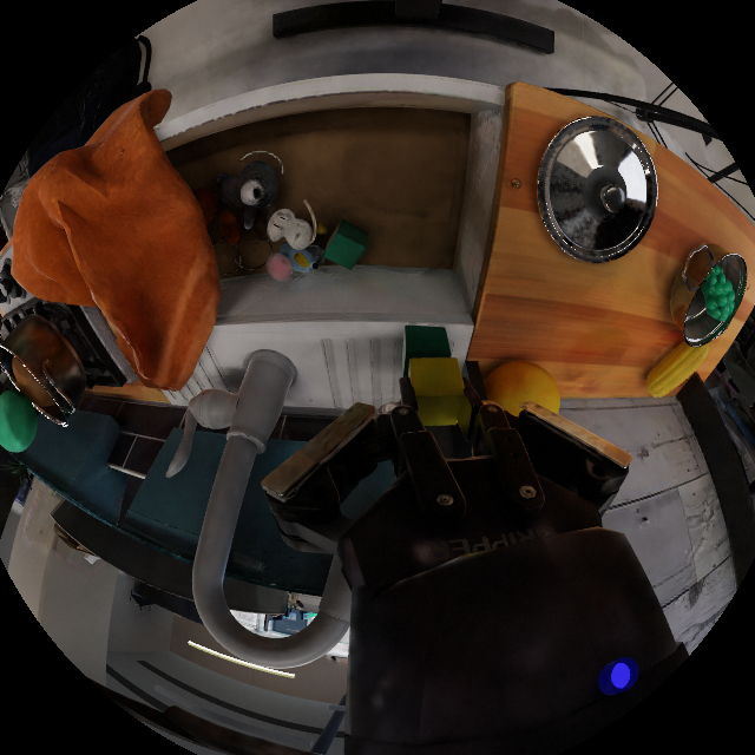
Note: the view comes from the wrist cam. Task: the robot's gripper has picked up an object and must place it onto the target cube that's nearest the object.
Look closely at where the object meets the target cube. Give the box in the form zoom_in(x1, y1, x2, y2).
zoom_in(350, 300, 490, 440)
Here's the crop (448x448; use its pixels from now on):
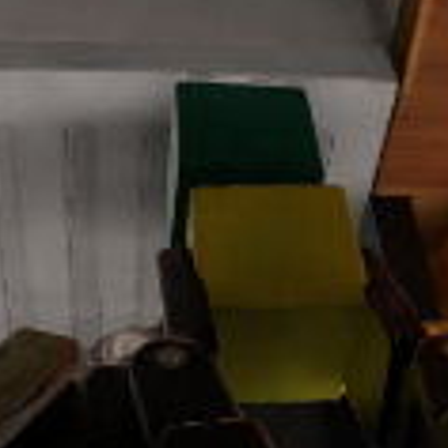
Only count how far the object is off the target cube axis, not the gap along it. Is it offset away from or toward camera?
Toward
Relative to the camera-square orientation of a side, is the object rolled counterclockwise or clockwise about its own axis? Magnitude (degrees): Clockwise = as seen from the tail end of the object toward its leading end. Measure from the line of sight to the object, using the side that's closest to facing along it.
12° clockwise
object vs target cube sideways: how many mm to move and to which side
3 mm, left
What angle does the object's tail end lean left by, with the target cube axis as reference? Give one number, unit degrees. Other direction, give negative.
-2
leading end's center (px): (260, 237)
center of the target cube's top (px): (245, 222)
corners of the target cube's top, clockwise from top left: (180, 166), (328, 174), (301, 271), (168, 265)
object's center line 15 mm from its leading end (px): (269, 296)
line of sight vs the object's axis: 48°
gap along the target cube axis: 11 mm
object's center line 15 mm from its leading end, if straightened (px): (267, 296)
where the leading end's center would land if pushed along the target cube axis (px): (256, 198)
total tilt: 2°
